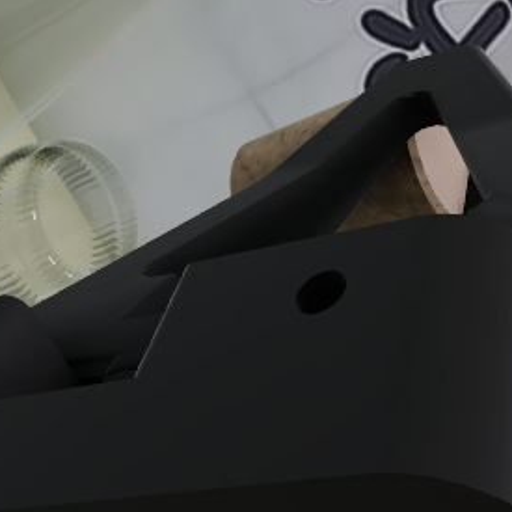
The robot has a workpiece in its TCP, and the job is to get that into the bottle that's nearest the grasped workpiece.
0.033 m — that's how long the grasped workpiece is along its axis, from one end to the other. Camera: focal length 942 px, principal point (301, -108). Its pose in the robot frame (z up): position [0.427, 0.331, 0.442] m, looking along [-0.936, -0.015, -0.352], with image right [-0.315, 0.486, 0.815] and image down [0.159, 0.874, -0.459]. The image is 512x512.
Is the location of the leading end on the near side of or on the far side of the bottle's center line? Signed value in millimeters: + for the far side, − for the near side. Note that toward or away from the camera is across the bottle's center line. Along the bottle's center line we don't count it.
-1

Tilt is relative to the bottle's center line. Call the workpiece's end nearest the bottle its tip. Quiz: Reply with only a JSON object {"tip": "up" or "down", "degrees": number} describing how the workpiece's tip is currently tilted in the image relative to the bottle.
{"tip": "up", "degrees": 7}

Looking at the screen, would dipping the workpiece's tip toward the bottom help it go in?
Yes

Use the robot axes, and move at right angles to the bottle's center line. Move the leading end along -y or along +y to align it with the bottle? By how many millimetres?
-y, 8 mm

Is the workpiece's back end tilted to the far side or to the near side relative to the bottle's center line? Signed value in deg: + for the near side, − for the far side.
1

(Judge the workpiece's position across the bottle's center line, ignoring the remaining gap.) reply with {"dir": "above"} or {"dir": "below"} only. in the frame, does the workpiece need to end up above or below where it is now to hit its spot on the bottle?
{"dir": "above"}

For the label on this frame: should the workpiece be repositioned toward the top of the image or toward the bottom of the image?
Top

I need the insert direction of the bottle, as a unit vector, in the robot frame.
[0.00, 0.00, -1.00]

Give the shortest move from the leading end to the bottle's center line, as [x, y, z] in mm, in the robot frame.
[-3.4, -8.2, 0.0]
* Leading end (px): (256, 194)
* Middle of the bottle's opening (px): (90, 211)
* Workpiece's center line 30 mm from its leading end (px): (423, 150)
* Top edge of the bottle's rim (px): (69, 152)
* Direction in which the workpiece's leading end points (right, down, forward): [-0.85, 0.35, 0.40]
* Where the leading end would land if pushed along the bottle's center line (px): (102, 261)
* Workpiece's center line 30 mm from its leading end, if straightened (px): (415, 126)
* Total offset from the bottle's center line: 9 mm
